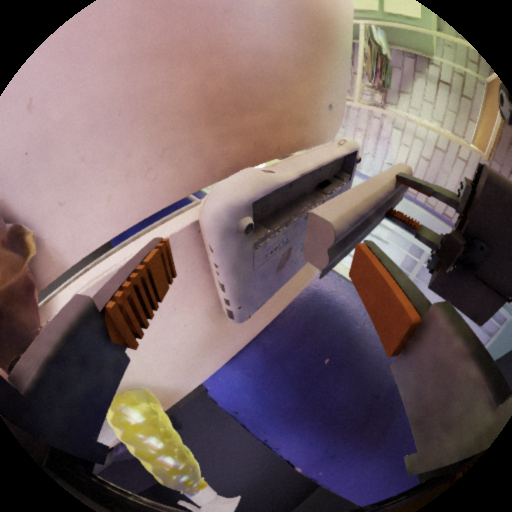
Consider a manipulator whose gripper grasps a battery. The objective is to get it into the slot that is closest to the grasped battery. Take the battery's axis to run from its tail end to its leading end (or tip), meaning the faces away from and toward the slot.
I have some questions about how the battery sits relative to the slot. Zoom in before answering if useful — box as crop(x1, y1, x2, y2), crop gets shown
crop(200, 60, 440, 300)
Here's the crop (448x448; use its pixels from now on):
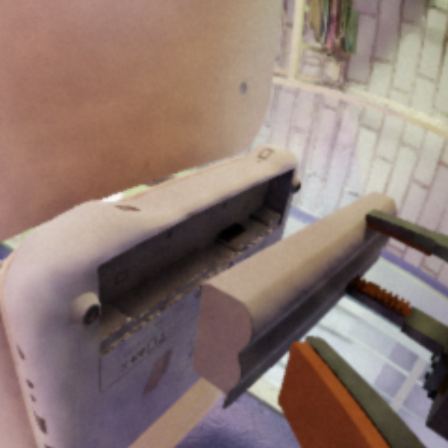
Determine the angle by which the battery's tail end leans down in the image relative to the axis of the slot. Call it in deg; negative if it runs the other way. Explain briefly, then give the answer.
Leading end at [314, 250]
20 mm back along its center line: [347, 267]
If it were straight, that would be at [347, 268]
The difference has a component of 0.7 px up in the image
At about 1.89 px/mm, that's 0.7 / 1.89 = 0.4 mm
Its tail end leans asin(0.4 / 20) = 1° that way, so its leading end points down in the image
Final answer: -1
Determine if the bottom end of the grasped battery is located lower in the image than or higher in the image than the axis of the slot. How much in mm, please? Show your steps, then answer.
Leading end at [314, 250], slot at [223, 235]
Gap along the axis ≈ 51.2 mm
Pushed straight in, it lands at [233, 213]
Its miss has a component of 24.1 px up in the image
Scale that way ≈ 1.69 px/mm
Offset = 24.1 / 1.69 = 14.3 mm
Final answer: Higher, 14.3 mm
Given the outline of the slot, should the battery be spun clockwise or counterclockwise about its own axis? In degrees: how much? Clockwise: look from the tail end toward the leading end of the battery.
Counterclockwise, 1 degree
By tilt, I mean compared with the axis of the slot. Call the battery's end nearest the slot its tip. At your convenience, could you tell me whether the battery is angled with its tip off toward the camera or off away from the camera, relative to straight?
Away
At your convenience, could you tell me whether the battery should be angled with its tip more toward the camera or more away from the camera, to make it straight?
Toward
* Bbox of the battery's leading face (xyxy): [190, 190, 372, 369]
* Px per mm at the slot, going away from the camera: 0.7
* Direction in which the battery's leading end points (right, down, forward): [-0.63, -0.52, 0.58]
